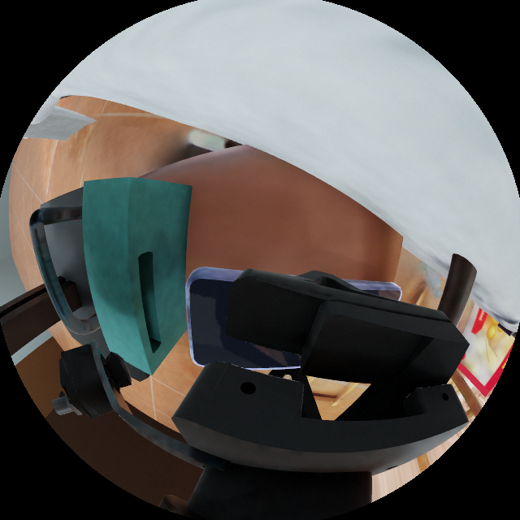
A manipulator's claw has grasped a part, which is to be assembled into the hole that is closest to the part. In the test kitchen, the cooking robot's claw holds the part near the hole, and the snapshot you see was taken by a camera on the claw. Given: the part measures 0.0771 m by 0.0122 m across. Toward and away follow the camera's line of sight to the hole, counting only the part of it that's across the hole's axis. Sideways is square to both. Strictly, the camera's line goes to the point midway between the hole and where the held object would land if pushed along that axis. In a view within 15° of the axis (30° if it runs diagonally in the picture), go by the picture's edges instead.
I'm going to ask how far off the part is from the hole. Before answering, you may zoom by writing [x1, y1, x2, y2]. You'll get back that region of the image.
[90, 240, 260, 410]
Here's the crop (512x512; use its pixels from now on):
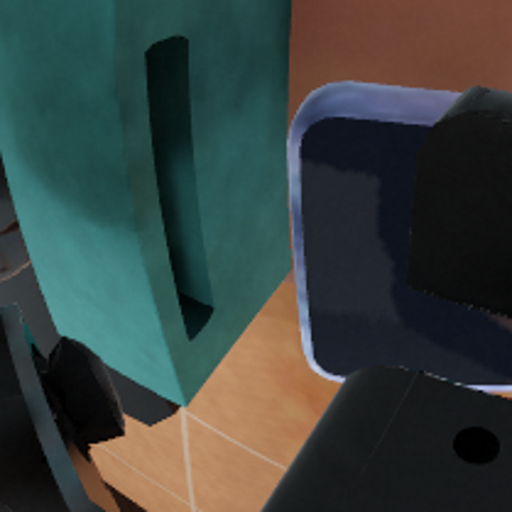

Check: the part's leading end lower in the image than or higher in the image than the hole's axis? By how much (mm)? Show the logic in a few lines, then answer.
Leading end at [297, 251], hole at [180, 207]
Gap along the axis ≈ 29.2 mm
Pushed straight in, it lands at [186, 210]
Its miss has a component of 1.1 px down in the image
Scale that way ≈ 4.33 px/mm
Offset = 1.1 / 4.33 = 0.3 mm
So: Lower, 0.3 mm

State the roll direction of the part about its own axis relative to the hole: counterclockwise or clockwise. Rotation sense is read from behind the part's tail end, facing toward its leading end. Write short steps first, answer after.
Across its leading end, its midline runs from [291, 108] to [306, 351]
Matched to the hole, that would run from [293, 105] to [306, 355]
So it's rolled about 2° counterclockwise
So: Counterclockwise

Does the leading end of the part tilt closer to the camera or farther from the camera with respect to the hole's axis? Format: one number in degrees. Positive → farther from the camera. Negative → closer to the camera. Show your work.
If it were straight, the part would be seen about 69° from end-on
It's seen about 80° from end-on
Its tail end leans 80 - 69 = 11° farther from the camera, so its leading end points closer to the camera
So: -11

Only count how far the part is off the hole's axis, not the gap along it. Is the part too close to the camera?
No.

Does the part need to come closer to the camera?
Yes.

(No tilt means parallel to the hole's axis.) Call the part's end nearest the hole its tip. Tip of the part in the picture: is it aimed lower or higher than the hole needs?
lower

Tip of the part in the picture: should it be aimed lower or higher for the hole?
higher
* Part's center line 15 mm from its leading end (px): [367, 259]
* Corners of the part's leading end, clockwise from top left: [298, 95], [310, 334], [303, 369], [283, 123]
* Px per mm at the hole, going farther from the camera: 2.4
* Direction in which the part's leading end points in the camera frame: [-0.98, -0.10, -0.17]
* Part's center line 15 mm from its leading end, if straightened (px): [363, 272]
